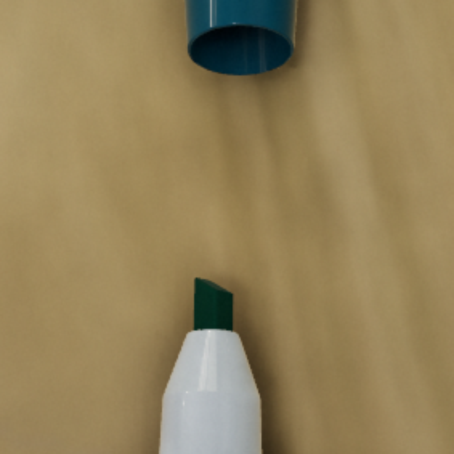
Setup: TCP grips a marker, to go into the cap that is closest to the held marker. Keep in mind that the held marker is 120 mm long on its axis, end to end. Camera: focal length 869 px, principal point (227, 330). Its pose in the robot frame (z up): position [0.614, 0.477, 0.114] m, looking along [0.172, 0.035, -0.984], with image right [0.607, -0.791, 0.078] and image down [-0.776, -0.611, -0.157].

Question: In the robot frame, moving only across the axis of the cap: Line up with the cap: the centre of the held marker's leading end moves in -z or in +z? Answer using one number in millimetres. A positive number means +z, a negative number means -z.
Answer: +4
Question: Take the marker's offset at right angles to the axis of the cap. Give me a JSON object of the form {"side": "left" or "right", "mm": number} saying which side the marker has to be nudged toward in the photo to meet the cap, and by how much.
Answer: {"side": "right", "mm": 4}
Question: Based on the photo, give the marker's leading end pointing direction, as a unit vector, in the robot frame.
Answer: [0.80, 0.59, -0.03]
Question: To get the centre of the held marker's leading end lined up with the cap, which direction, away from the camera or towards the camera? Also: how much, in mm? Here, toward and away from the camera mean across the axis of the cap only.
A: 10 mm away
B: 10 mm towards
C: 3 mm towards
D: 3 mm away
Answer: C
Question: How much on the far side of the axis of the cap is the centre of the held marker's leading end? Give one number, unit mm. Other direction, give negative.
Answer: +3
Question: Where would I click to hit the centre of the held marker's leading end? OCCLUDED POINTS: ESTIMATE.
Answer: (209, 276)
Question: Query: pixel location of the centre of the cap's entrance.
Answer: (240, 51)
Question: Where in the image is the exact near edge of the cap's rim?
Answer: (241, 25)
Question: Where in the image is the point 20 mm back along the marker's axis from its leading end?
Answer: (206, 434)
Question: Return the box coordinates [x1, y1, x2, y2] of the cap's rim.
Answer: [190, 25, 290, 74]
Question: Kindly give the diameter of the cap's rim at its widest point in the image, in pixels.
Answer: 100 px
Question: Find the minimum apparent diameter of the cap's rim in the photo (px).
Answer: 49 px
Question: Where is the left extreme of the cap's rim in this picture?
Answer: (190, 51)
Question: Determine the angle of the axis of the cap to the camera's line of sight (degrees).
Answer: 63°
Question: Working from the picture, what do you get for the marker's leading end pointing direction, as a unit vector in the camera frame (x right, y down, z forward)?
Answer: [0.02, -0.98, 0.19]
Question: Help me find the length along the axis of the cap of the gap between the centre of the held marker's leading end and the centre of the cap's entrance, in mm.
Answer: 29 mm
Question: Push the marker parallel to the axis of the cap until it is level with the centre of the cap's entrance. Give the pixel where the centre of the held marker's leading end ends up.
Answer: (211, 63)
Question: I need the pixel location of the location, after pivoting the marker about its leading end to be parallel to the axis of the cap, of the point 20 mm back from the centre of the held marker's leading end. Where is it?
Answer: (208, 434)
